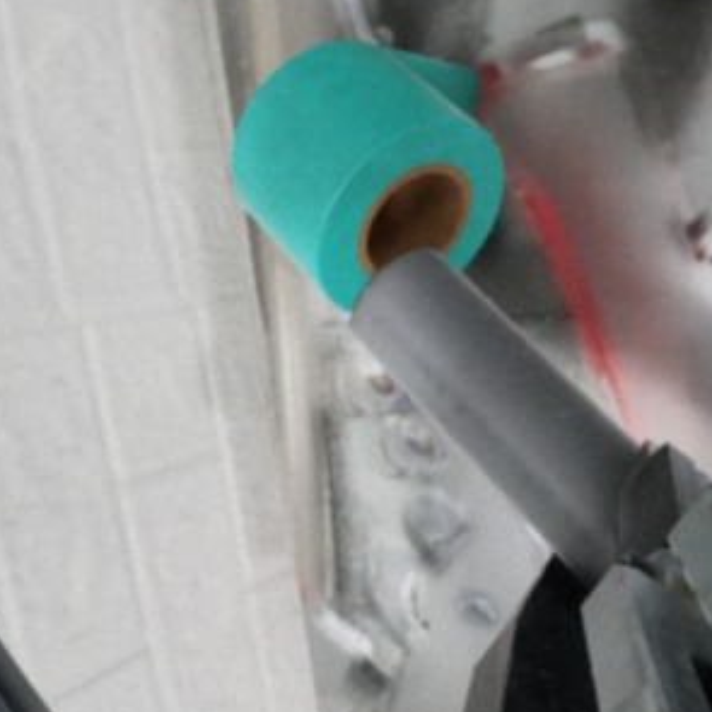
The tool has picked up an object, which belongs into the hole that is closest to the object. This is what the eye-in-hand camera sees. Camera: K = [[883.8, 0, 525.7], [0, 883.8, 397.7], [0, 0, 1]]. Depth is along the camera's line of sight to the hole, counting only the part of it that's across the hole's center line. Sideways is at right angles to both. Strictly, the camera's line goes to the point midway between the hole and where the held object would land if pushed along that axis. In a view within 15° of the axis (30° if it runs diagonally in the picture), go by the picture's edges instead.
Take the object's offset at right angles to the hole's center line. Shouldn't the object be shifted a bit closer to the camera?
No
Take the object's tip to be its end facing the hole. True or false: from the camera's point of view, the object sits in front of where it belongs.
True
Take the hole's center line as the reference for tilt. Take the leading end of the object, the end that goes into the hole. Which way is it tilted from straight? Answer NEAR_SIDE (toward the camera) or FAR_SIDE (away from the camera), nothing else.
NEAR_SIDE
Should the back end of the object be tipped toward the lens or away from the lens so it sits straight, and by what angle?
Toward the lens, 4.0°
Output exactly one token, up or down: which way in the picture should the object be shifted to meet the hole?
up
